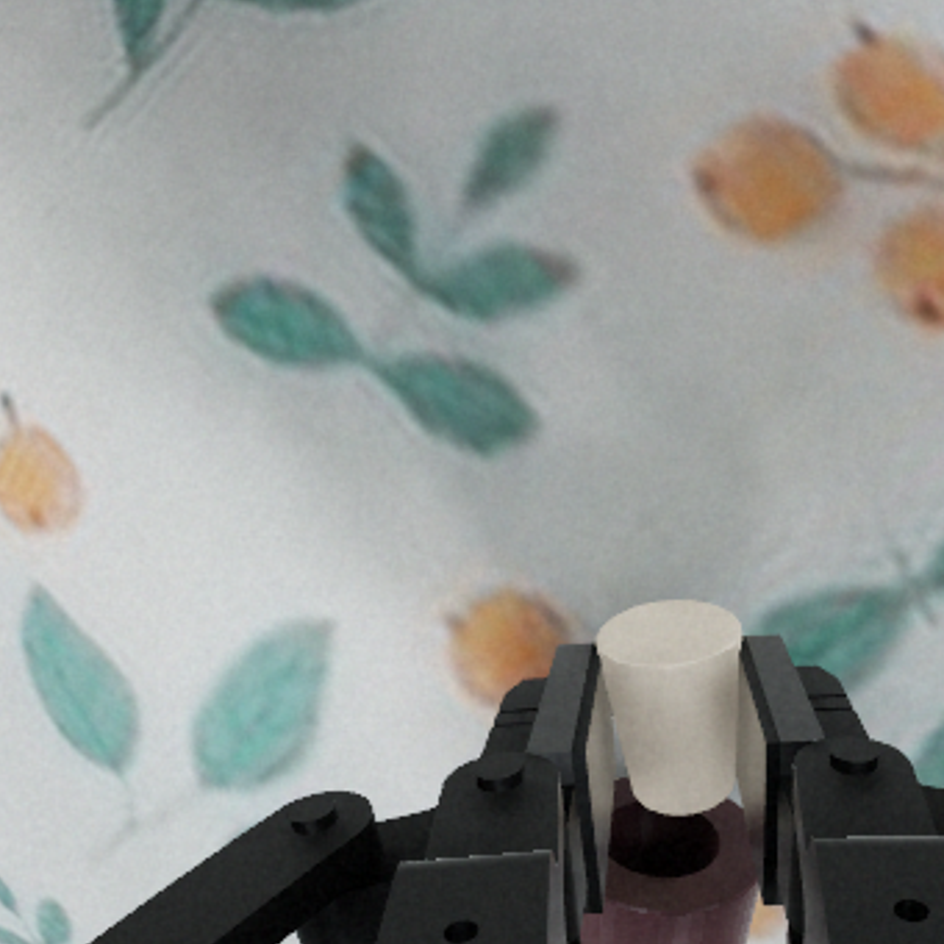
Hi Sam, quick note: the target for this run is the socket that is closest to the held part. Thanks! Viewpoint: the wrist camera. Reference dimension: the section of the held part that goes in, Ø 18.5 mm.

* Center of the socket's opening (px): [659, 837]
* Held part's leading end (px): [683, 783]
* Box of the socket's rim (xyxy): [599, 800, 720, 877]
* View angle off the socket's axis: 51°
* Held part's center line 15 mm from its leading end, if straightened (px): [695, 700]
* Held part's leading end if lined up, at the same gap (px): [666, 786]
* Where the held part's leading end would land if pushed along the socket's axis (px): [676, 834]

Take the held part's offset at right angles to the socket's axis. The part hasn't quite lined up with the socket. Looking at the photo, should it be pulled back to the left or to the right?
It should be pulled back to the left.

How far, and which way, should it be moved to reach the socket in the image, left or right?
2.6 mm left

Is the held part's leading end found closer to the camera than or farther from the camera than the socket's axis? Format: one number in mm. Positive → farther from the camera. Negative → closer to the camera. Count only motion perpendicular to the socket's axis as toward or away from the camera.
1.3

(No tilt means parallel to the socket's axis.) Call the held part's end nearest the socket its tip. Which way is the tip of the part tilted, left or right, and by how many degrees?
Right, 11 degrees

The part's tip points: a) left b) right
b
